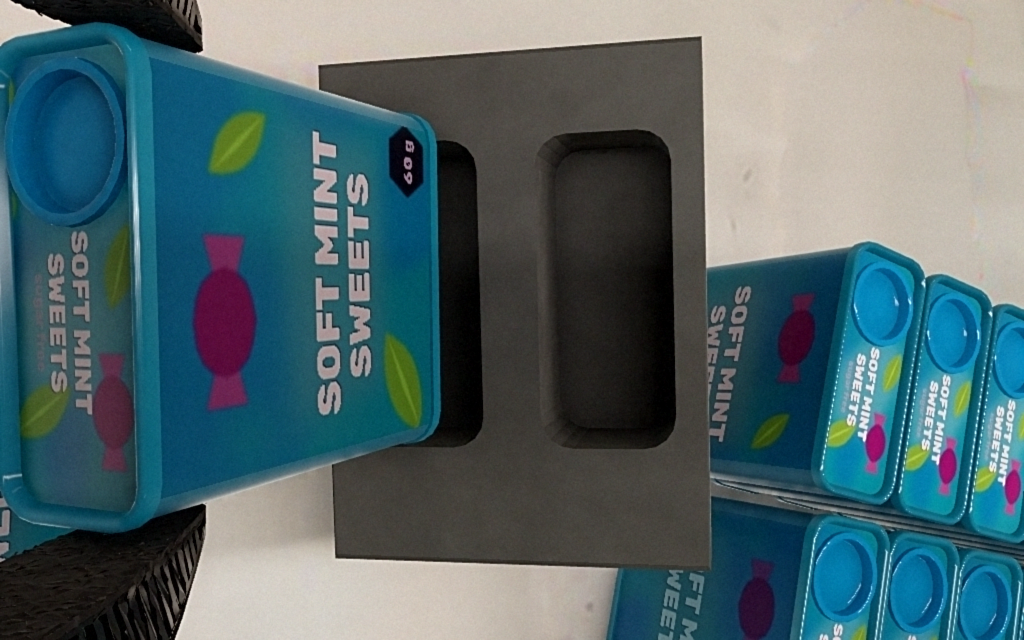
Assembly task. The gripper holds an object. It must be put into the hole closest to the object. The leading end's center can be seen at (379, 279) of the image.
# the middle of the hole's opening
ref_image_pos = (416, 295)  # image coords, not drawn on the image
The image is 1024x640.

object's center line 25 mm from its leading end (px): (322, 279)
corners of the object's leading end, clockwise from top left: (320, 122), (436, 111), (441, 443), (326, 436)
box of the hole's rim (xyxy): [349, 138, 484, 447]
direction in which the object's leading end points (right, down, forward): [0.42, -0.04, 0.91]
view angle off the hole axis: 17°
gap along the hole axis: 20.1 mm
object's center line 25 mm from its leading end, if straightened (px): (344, 280)
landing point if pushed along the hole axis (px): (403, 279)
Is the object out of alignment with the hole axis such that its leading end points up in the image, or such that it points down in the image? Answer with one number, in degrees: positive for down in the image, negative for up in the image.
1
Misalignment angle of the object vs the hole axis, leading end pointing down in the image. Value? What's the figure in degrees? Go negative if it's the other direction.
1
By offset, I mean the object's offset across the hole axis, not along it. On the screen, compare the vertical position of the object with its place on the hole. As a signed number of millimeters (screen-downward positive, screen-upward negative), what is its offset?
-4.8 mm
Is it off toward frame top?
Yes
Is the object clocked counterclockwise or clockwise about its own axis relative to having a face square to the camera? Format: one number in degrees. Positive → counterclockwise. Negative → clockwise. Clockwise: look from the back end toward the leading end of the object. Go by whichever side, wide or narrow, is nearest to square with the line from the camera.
0
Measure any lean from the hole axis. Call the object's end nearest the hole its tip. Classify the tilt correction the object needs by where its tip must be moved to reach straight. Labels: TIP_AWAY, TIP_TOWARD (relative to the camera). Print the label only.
TIP_AWAY
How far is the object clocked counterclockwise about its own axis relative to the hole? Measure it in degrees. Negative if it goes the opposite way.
-1
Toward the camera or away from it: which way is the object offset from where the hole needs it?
Away
